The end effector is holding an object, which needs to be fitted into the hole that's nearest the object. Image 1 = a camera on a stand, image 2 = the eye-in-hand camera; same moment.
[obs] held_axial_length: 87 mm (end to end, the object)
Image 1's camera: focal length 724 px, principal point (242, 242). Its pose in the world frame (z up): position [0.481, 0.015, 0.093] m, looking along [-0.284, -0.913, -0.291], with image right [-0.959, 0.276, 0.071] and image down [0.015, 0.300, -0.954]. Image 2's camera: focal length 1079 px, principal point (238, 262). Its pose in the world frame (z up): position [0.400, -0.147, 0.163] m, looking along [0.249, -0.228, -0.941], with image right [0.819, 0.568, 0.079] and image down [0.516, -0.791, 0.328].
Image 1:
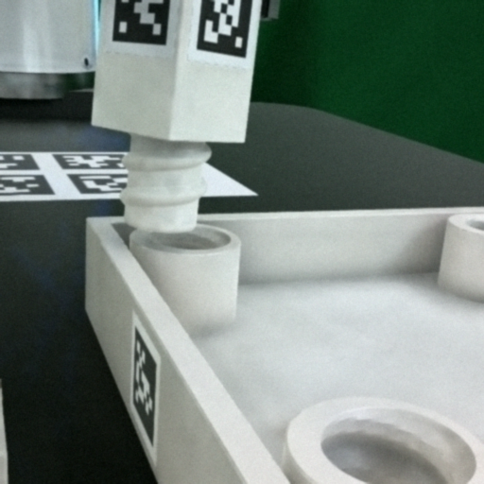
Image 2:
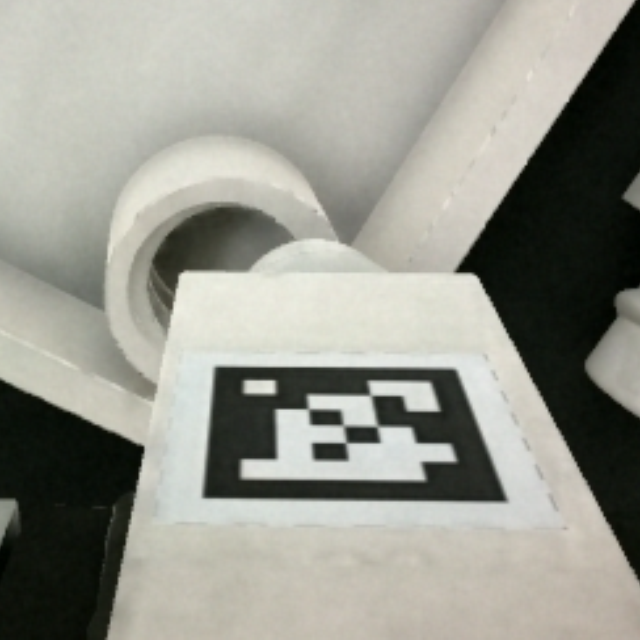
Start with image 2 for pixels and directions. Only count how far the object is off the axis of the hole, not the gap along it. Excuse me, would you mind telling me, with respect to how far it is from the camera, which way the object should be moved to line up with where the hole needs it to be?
Nearer the camera

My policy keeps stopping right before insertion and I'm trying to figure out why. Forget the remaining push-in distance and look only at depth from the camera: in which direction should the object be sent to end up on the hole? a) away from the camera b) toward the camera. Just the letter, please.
b

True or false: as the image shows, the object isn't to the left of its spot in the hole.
True

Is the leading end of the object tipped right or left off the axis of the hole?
right

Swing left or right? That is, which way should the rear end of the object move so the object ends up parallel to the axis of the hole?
right
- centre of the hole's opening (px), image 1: (190, 237)
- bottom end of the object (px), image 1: (159, 226)
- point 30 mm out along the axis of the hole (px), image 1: (195, 135)
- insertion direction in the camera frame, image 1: [-0.07, 0.95, 0.29]
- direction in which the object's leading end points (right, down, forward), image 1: [-0.12, 0.97, 0.21]
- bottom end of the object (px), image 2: (312, 310)
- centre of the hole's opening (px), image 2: (221, 288)
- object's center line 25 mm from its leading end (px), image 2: (323, 401)
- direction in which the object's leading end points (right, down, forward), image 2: [0.02, -0.34, 0.94]
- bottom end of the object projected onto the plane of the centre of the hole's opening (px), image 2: (307, 296)
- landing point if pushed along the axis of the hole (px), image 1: (159, 243)

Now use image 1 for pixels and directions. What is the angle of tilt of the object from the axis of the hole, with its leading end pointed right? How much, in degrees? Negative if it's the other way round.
-3

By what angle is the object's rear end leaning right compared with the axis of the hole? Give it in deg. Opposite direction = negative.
3

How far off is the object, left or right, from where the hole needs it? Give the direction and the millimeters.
8.8 mm left
